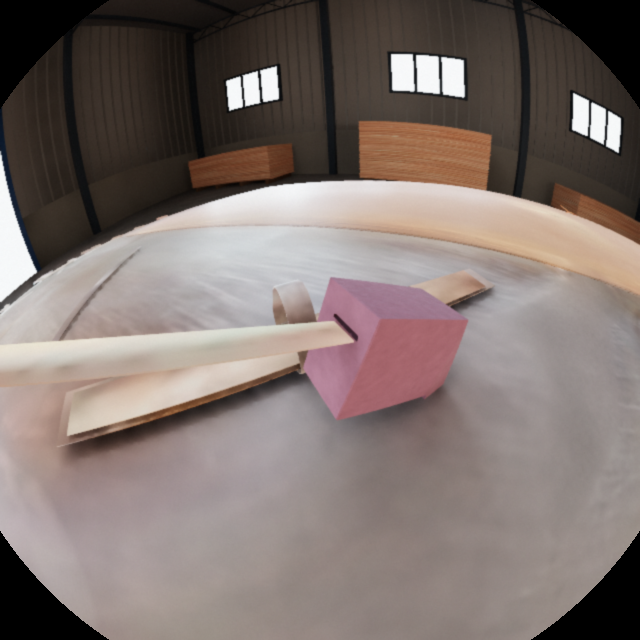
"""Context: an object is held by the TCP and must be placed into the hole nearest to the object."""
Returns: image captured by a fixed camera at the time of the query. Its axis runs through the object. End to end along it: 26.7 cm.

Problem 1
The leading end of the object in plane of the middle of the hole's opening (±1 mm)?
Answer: yes
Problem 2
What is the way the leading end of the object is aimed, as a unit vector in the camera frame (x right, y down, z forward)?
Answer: [0.88, -0.08, 0.47]
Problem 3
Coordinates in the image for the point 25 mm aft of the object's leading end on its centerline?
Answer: (266, 339)
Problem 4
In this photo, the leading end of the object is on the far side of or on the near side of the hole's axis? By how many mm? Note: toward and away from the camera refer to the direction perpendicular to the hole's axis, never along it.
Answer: 0.3 mm to the far side
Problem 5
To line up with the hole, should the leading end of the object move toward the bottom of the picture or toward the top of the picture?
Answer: up
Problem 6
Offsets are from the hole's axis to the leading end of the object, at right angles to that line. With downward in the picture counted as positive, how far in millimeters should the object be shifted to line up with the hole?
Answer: -1.6 mm
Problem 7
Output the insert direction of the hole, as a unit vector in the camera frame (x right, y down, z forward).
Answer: [0.86, 0.00, 0.51]
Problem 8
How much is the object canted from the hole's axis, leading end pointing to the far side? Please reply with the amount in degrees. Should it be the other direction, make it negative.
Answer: -3
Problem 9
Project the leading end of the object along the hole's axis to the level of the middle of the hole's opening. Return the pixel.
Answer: (345, 331)
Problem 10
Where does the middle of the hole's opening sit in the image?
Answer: (345, 325)
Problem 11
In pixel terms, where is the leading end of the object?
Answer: (343, 331)
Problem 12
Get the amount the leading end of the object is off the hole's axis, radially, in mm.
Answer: 1.7
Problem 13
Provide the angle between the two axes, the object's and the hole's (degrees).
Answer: 5
